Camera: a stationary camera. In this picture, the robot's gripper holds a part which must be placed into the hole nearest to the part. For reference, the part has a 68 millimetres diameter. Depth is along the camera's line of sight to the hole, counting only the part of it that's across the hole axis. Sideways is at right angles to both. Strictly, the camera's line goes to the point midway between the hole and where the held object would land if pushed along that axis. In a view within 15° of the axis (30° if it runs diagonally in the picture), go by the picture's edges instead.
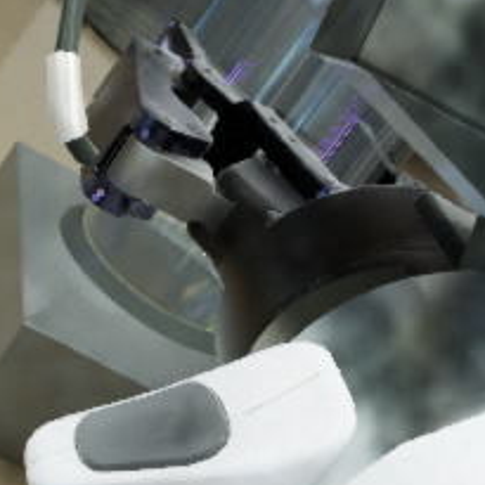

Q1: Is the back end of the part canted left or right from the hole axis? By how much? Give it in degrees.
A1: 0°
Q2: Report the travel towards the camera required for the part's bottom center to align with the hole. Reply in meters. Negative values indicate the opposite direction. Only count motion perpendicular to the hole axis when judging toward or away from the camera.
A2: 0.0055
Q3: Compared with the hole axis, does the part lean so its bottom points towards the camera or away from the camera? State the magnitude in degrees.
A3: 1° away
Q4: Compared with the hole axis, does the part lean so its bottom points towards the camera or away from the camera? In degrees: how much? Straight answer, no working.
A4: 1° away
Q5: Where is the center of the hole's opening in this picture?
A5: (155, 277)
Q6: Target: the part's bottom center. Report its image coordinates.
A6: (165, 268)
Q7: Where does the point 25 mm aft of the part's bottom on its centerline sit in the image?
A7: (208, 209)
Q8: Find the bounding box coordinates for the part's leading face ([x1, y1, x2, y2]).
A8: [81, 205, 247, 335]
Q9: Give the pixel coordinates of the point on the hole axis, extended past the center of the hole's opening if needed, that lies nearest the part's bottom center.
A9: (159, 272)
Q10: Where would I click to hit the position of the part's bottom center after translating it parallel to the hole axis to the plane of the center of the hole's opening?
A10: (161, 273)
